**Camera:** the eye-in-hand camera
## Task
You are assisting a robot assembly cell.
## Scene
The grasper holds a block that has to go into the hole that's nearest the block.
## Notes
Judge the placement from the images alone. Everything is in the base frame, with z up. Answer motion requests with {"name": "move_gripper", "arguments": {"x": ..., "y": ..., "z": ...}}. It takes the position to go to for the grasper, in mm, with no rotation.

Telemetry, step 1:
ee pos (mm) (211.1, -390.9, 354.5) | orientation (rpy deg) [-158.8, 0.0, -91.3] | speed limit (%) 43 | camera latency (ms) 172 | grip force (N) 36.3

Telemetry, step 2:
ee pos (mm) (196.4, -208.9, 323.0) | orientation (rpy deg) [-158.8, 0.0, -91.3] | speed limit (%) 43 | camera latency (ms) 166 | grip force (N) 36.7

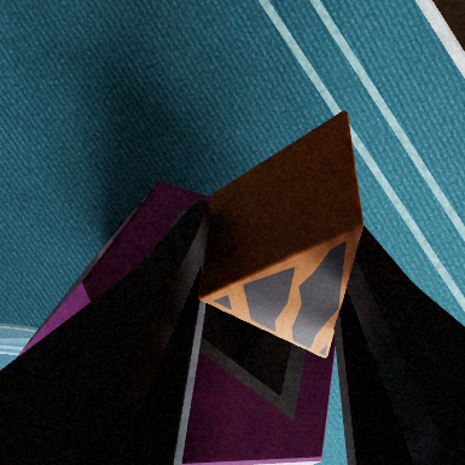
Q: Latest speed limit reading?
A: 43%

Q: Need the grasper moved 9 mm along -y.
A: {"name": "move_gripper", "arguments": {"x": 196.4, "y": -217.9, "z": 323.0}}

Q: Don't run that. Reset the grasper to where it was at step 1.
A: {"name": "move_gripper", "arguments": {"x": 211.1, "y": -390.9, "z": 354.5}}
